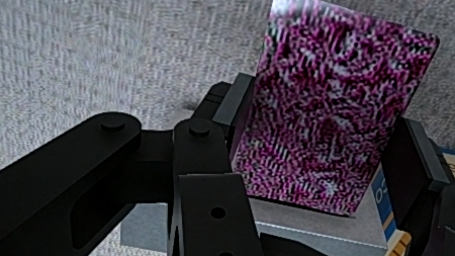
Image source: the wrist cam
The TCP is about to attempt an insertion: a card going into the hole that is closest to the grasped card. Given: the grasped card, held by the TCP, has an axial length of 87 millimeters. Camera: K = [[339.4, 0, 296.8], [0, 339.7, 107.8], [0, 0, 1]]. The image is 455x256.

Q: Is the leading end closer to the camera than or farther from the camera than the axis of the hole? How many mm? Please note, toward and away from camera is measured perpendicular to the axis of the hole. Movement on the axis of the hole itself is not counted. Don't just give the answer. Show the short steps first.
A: Leading end at (292, 203), hole at (291, 204)
Gap along the axis ≈ 7.9 mm
Pushed straight in, it lands at (287, 215)
Its miss has a component of 12.2 px closer to the camera
Scale that way ≈ 1.56 px/mm
Offset = 12.2 / 1.56 = 7.8 mm
=> Closer, 7.8 mm

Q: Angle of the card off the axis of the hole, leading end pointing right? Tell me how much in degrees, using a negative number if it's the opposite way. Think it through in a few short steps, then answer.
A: Leading end at (292, 203)
50 mm back along its center line: (326, 109)
If it were straight, that would be at (328, 109)
The difference has a component of 1.8 px left
At about 2.68 px/mm, that's 1.8 / 2.68 = 0.7 mm
Its back end leans asin(0.7 / 50) = 1° that way, so its leading end points right
=> 1

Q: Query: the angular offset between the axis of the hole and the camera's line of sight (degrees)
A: 47°

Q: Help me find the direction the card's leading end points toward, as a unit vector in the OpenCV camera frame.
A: [-0.26, 0.84, 0.47]

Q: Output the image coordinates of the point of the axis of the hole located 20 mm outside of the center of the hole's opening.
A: (303, 172)

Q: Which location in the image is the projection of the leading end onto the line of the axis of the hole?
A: (295, 192)
